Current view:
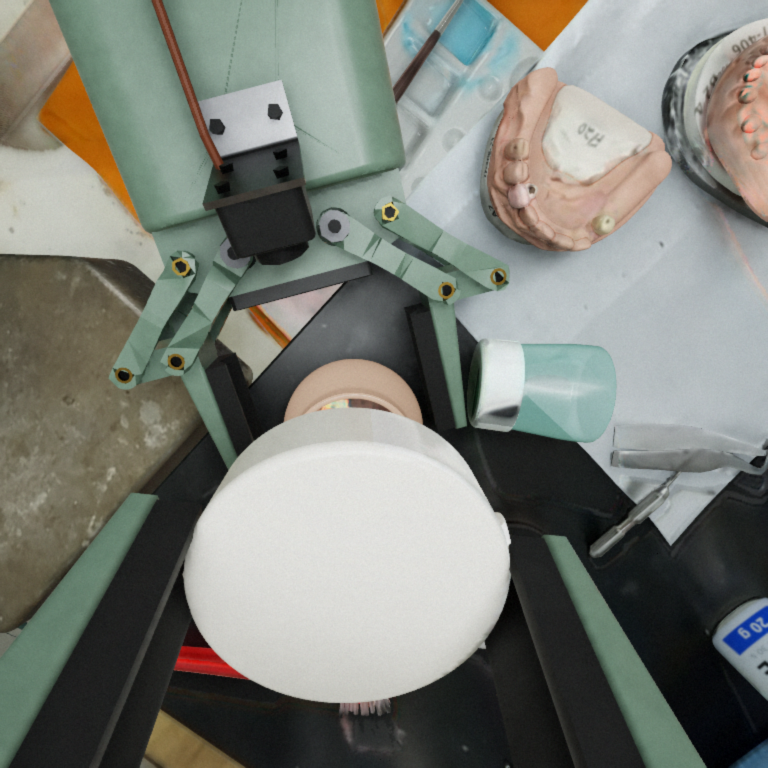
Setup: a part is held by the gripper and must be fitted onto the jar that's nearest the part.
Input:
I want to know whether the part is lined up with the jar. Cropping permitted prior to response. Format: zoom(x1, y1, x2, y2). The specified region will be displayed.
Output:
zoom(80, 180, 550, 650)
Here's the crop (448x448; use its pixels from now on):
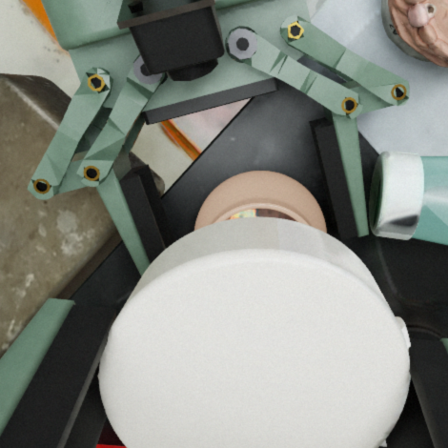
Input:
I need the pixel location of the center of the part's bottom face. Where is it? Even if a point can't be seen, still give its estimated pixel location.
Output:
[258, 332]
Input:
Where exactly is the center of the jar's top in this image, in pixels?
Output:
[260, 263]
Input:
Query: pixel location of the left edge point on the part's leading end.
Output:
[128, 333]
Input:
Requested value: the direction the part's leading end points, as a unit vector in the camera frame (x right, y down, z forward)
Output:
[-0.05, -0.36, 0.93]
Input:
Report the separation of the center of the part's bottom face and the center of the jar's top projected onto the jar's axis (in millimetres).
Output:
83.2
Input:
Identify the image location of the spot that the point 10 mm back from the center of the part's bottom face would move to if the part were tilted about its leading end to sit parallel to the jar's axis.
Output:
[258, 357]
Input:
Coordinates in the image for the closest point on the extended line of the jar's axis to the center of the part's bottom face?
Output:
[259, 388]
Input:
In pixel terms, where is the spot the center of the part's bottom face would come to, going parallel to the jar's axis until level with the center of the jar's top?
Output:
[260, 229]
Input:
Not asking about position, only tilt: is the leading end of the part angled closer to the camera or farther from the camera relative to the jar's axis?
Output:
Closer
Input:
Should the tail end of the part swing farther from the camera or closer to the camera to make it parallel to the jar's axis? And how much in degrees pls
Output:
9 degrees closer
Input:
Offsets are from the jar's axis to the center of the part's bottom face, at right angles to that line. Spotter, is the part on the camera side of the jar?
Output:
Yes
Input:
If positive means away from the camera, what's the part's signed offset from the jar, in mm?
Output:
-13.9 mm
